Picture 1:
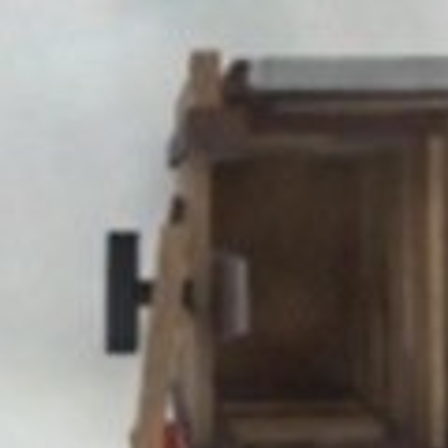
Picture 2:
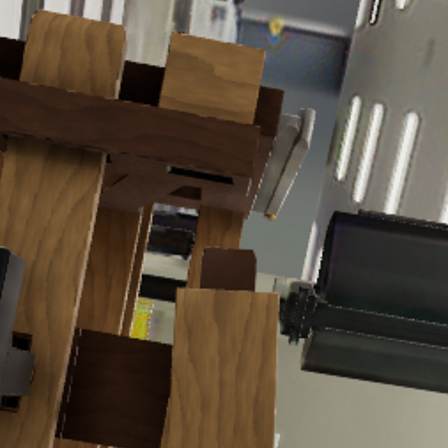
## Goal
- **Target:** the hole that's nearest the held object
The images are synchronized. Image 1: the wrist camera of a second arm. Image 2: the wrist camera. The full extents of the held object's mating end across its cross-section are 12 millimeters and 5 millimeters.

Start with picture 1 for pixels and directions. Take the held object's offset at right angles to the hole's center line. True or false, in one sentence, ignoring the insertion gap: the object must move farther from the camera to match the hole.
True, it must move farther from the camera.
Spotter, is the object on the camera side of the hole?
Yes
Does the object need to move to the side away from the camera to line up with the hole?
Yes
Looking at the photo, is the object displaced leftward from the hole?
Yes
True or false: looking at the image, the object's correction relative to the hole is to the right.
True
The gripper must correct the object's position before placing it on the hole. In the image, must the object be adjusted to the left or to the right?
To the right
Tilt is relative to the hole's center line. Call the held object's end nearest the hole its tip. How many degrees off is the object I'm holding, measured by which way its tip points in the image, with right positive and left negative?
8°
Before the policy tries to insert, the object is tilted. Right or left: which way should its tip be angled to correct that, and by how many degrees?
Left, 8 degrees
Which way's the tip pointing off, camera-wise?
Away from the camera.
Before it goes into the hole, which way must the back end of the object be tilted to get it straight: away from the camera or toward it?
The back end must be tilted 8° away from the camera.
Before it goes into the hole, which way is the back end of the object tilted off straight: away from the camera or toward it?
The back end is tilted 8° toward the camera.
